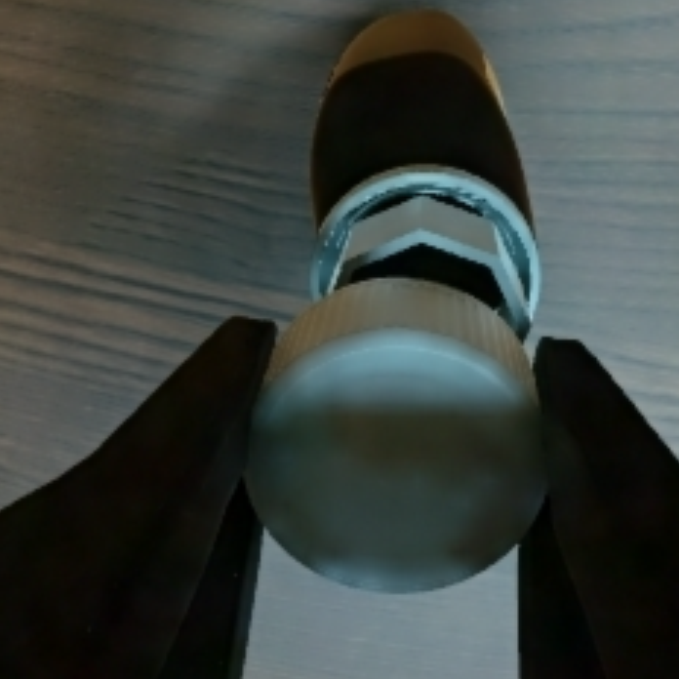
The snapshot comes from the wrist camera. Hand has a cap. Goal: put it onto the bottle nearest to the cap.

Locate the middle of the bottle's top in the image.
(423, 329)

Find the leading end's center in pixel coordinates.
(399, 406)

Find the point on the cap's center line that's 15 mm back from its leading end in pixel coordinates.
(395, 472)

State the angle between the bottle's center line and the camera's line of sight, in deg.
26°

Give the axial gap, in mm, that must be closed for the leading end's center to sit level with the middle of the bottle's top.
8.7 mm

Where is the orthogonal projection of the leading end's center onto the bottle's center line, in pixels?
(423, 365)

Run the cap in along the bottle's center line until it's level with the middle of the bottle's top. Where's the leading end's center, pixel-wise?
(401, 369)

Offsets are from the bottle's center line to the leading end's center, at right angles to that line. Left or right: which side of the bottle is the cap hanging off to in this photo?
left

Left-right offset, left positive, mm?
2.4 mm

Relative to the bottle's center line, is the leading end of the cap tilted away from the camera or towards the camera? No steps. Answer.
away

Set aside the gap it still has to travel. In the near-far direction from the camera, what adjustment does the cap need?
Move it nearer the camera.

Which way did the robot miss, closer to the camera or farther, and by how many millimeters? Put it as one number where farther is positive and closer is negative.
+5.3 mm
